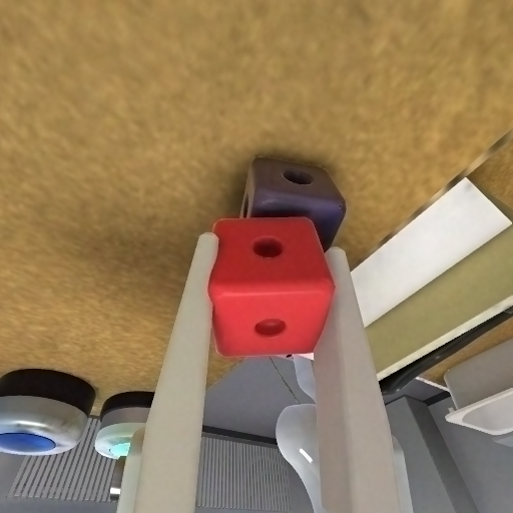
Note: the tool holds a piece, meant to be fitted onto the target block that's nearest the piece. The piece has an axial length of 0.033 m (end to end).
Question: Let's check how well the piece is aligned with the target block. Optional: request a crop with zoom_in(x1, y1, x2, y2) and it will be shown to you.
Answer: zoom_in(120, 120, 360, 360)
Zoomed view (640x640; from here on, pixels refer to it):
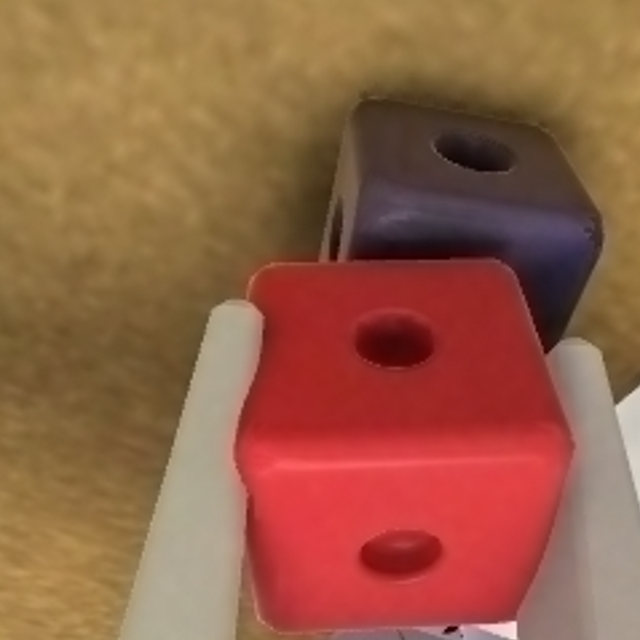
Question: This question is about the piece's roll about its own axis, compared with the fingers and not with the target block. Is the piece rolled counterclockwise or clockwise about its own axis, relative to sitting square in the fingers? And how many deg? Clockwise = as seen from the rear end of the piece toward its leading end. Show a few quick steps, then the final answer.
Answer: Across its leading end, its midline runs from (260, 356) to (495, 350)
Square in the fingers, that would run from (261, 341) to (491, 364)
So it's rolled about 9° counterclockwise
So: counterclockwise, 9°
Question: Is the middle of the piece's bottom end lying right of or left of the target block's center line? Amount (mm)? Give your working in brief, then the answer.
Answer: Leading end at (378, 353), target block at (459, 317)
Gap along the axis ≈ 3.6 mm
Pushed straight on, it lands at (377, 337)
Its miss has a component of 85.0 px left
Scale that way ≈ 7.11 px/mm
Offset = 85.0 / 7.11 = 12.0 mm
So: left, 12.0 mm
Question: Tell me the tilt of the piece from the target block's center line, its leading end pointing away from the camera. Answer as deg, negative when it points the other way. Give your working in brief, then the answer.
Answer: If it were straight, the piece would be seen about 40° from end-on
It's seen about 41° from end-on
Its rear end leans 41 - 40 = 1° away from the camera, so its leading end points toward the camera
So: -1
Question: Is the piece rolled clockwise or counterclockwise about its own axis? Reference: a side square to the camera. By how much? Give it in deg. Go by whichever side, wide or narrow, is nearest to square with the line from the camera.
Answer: clockwise, 6°
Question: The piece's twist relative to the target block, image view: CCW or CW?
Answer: CCW
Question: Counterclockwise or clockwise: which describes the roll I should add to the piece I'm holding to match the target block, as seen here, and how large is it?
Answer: Clockwise, 11°.
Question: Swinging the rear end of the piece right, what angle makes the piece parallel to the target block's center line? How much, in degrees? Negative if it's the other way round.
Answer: 0
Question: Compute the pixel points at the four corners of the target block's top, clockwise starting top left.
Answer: (368, 195), (614, 233), (531, 412), (324, 391)
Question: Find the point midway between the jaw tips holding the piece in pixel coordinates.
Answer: (397, 351)
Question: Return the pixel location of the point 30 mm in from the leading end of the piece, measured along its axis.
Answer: (398, 531)
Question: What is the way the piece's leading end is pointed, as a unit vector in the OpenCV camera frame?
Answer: [-0.06, -0.66, 0.75]
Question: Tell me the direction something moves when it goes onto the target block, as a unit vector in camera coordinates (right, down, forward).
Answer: [-0.06, -0.65, 0.76]
